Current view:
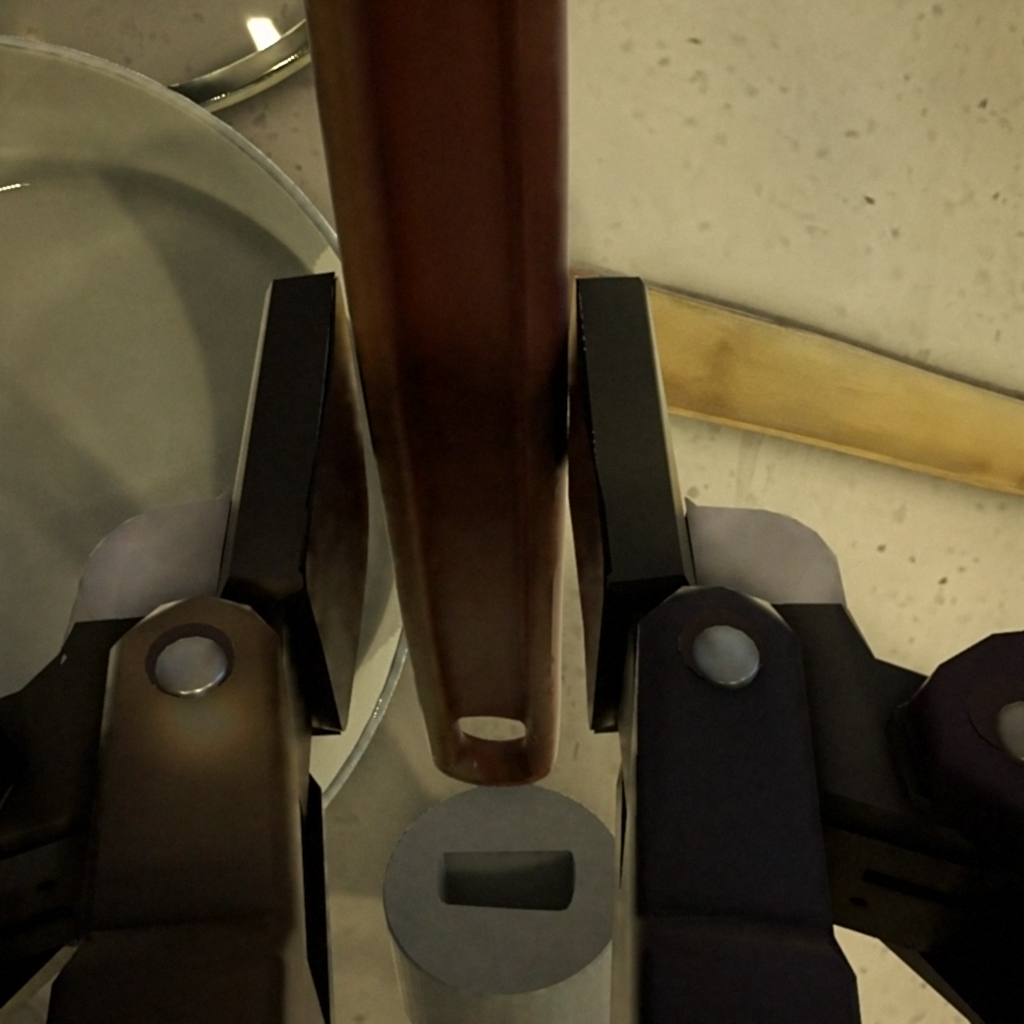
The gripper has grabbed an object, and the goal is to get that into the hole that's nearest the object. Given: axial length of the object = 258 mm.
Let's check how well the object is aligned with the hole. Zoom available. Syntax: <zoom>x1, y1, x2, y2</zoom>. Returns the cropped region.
<zoom>270, 320, 900, 950</zoom>
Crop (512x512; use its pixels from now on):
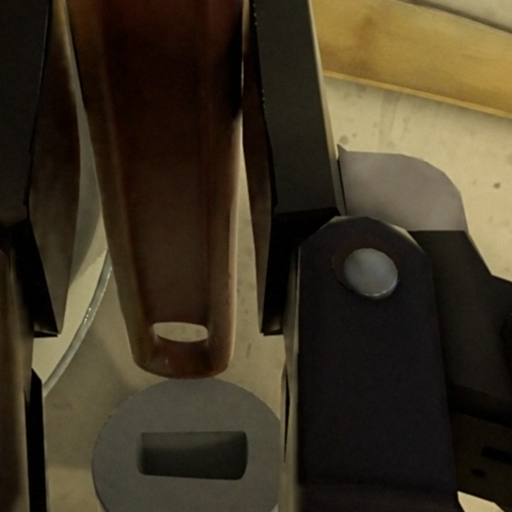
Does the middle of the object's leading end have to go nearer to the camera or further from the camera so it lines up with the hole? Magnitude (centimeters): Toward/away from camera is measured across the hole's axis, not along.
further, 0.23 cm
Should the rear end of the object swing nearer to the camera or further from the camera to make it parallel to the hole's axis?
further
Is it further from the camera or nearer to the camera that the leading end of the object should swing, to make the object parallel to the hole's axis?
nearer
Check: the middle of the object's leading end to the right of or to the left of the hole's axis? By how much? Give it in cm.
left, 0.04 cm
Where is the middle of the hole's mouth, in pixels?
[191, 455]
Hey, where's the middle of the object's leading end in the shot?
[183, 365]
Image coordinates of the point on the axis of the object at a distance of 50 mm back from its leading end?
[176, 252]
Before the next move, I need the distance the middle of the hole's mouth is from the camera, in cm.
23.6 cm
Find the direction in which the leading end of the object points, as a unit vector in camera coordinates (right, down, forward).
[0.01, 0.55, 0.84]
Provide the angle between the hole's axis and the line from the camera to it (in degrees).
34°
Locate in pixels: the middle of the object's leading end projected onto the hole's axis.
[184, 356]
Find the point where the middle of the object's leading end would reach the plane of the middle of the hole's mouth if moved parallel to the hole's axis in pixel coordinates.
[190, 464]
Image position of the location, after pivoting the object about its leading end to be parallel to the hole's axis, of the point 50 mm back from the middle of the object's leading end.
[169, 180]
